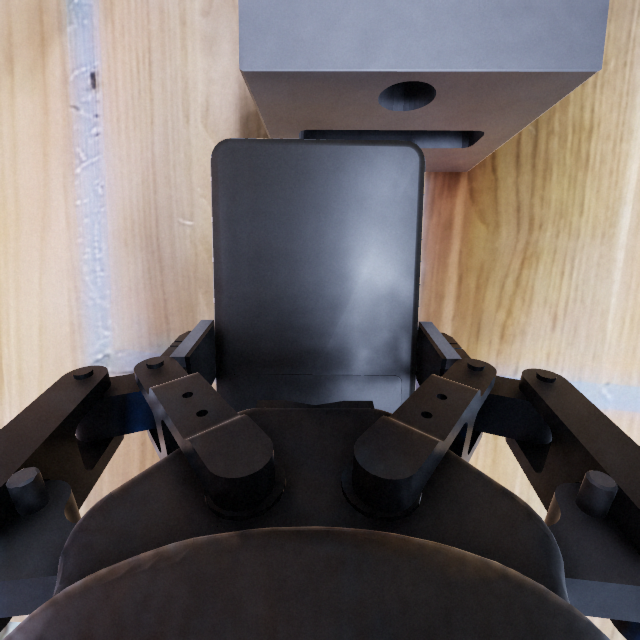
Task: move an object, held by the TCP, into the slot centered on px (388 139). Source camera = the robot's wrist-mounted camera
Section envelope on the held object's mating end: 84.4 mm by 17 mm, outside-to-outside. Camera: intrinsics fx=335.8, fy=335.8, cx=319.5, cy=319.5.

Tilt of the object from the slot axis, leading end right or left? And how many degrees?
0°
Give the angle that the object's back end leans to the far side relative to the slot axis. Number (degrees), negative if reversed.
-1
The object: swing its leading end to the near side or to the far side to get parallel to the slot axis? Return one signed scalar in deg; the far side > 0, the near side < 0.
-1
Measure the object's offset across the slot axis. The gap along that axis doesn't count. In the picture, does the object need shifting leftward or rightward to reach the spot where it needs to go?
It needs shifting rightward.
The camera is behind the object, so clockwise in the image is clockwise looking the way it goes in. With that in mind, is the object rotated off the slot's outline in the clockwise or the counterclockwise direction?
It's rotated off in the clockwise direction.
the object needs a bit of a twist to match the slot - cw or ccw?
ccw
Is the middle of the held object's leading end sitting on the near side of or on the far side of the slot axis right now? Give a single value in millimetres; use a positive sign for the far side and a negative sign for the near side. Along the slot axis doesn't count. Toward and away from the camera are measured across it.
-38.3
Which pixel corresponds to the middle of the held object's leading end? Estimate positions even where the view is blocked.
(318, 143)
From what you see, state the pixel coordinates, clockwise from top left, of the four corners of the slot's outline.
(297, 129), (488, 130), (469, 148), (301, 147)
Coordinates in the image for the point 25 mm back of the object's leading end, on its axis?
(317, 208)
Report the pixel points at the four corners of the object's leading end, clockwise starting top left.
(218, 134), (418, 137), (408, 152), (228, 149)
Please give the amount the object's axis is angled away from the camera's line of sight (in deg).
69°
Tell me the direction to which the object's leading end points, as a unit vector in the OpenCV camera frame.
[0.01, -0.99, -0.11]
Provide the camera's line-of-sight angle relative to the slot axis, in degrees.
69°
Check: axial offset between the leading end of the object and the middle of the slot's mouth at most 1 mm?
No
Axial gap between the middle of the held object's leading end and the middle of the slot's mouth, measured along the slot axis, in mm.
15.7 mm
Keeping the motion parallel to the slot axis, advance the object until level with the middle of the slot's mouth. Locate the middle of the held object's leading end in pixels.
(319, 101)
